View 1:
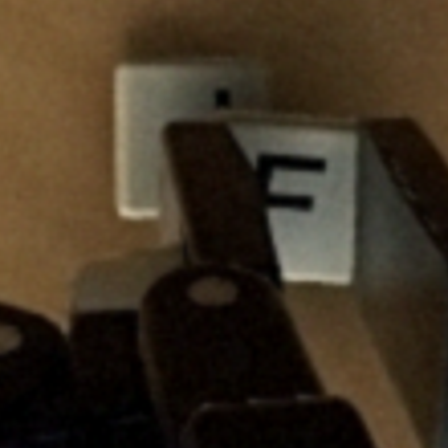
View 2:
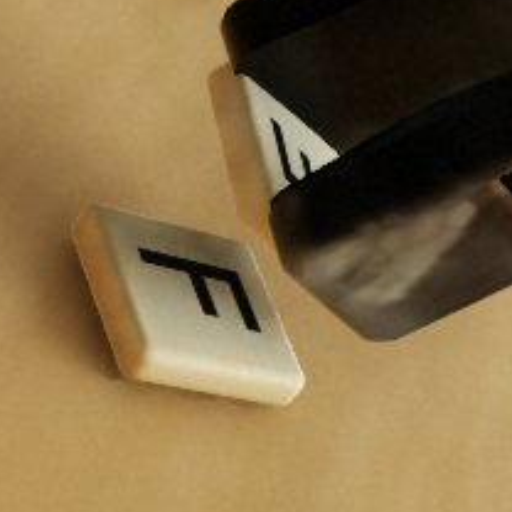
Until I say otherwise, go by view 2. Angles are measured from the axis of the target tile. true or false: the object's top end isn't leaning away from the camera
false

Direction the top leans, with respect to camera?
Away from the camera.

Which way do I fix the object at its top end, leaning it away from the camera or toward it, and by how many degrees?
Toward the camera, 9°

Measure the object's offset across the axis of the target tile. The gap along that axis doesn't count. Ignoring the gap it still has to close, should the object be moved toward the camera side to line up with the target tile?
Yes

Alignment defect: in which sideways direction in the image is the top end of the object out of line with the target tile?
Right

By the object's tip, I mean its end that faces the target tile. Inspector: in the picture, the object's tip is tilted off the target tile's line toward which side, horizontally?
Left

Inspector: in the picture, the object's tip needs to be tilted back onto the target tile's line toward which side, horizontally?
Right

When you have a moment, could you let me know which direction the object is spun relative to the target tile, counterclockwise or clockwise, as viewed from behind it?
Clockwise

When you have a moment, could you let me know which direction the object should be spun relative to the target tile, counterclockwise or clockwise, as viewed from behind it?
Counterclockwise
